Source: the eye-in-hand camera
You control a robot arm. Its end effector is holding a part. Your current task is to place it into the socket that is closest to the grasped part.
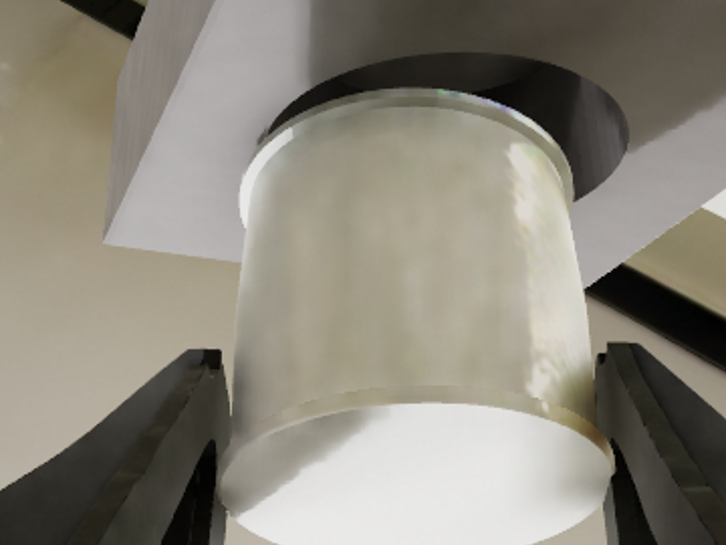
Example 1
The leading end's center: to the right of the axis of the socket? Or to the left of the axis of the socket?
left

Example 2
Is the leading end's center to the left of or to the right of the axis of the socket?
left

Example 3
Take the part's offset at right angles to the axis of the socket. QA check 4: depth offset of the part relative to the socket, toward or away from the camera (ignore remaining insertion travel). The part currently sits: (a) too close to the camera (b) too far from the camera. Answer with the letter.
b

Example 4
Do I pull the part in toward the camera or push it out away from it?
Pull it in toward the camera, 4 mm.

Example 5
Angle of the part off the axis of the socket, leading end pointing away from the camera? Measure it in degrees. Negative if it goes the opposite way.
10.0

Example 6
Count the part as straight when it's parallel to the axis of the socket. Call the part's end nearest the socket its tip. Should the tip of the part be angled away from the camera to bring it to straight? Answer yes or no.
no
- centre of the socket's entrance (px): [446, 156]
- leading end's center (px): [406, 198]
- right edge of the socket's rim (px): [627, 146]
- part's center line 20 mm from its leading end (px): [410, 315]
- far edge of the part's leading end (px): [413, 288]
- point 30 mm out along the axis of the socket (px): [458, 352]
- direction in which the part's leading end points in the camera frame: [-0.03, -0.79, 0.62]
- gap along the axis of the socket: 4 mm
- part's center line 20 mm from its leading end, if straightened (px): [412, 326]
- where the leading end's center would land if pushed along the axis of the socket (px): [405, 172]
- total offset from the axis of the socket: 7 mm
